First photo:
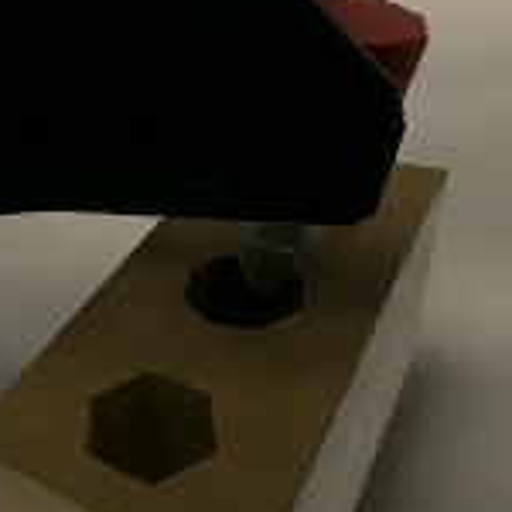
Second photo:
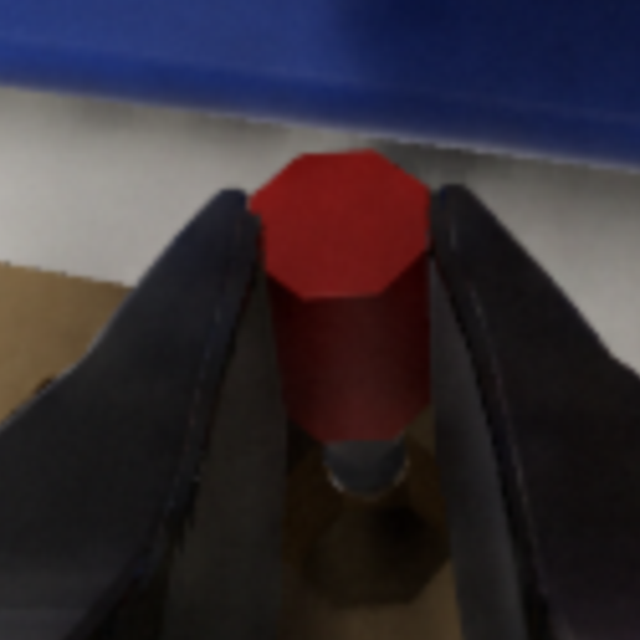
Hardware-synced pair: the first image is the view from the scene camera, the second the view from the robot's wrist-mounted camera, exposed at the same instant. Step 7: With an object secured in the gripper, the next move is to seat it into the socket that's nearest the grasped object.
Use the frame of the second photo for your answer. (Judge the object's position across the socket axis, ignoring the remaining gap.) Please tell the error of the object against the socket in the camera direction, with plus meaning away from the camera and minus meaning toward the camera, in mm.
+1.8 mm

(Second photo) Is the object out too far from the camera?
Yes

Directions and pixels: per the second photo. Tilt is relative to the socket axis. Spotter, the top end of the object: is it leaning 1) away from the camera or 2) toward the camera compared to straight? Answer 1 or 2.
1

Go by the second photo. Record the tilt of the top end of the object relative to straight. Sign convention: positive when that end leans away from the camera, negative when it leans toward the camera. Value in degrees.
13°
